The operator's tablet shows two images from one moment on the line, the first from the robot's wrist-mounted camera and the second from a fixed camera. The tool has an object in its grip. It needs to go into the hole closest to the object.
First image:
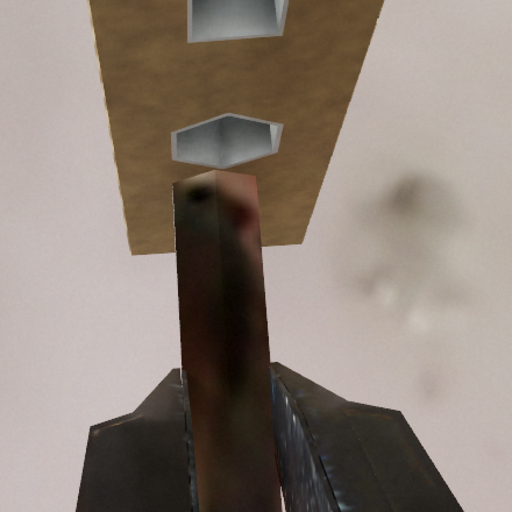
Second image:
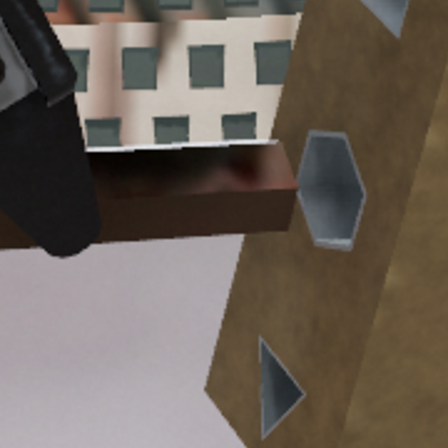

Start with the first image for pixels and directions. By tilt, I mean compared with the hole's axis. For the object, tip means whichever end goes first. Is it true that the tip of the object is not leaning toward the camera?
No
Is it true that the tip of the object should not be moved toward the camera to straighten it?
Yes
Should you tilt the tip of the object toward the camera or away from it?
away
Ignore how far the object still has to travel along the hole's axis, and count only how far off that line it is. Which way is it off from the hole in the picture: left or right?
Left
